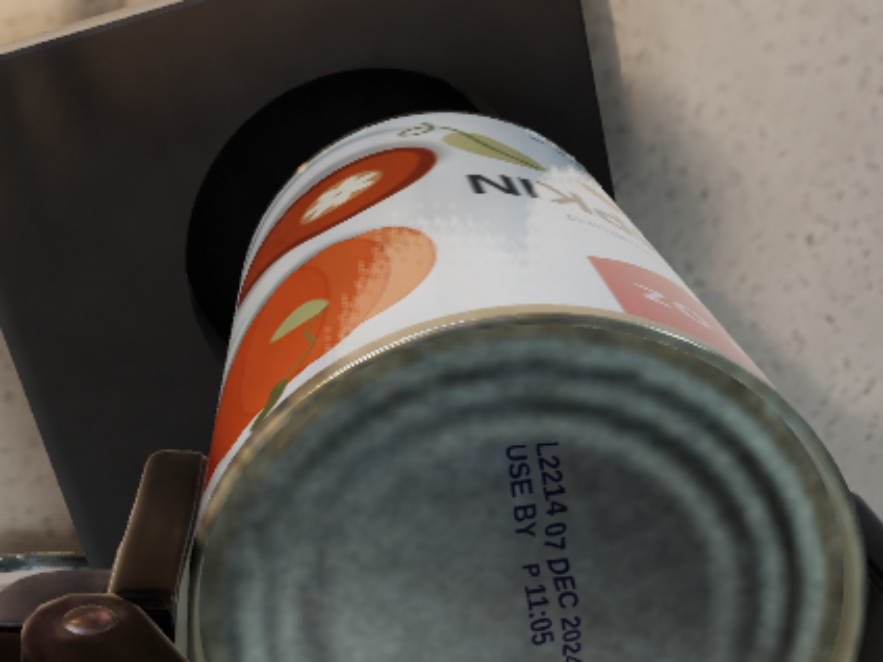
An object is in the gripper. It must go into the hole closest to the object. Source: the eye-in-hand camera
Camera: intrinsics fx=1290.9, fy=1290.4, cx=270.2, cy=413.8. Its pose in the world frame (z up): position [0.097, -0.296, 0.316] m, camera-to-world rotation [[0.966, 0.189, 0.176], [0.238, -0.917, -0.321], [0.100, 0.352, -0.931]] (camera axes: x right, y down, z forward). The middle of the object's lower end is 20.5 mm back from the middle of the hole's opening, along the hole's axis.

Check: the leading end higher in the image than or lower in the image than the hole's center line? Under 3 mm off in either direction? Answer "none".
Lower

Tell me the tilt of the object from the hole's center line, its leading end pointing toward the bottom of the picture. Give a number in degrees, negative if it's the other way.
-3

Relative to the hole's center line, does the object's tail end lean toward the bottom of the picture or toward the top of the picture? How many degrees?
3° down

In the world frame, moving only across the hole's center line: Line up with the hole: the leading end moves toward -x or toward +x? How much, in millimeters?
9.5 mm -x

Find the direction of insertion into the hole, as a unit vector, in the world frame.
[0.00, 0.00, -1.00]
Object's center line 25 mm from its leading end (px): (447, 354)

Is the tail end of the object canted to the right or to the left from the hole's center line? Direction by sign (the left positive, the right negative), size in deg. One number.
+8

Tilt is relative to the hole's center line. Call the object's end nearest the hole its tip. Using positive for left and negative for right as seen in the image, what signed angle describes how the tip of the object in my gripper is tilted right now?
-8°
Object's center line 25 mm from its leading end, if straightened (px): (466, 347)
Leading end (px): (434, 307)

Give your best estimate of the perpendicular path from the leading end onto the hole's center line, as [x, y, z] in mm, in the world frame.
[-9.5, 2.4, 0.0]
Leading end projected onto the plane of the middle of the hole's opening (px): (412, 279)
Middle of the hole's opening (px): (371, 258)
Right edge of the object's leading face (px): (631, 310)
